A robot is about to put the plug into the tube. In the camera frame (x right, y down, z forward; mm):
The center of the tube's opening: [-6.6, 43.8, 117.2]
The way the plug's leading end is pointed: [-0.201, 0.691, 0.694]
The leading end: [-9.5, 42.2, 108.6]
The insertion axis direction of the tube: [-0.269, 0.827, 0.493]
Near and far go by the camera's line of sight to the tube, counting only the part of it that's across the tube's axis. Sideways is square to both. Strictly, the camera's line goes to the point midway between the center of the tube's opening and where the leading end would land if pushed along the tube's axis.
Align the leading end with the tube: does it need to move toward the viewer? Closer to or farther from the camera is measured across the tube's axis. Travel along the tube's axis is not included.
no
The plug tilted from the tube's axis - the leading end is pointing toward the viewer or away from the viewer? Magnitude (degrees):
away, 14°
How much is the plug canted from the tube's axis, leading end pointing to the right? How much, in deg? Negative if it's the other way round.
0
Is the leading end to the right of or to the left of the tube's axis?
left
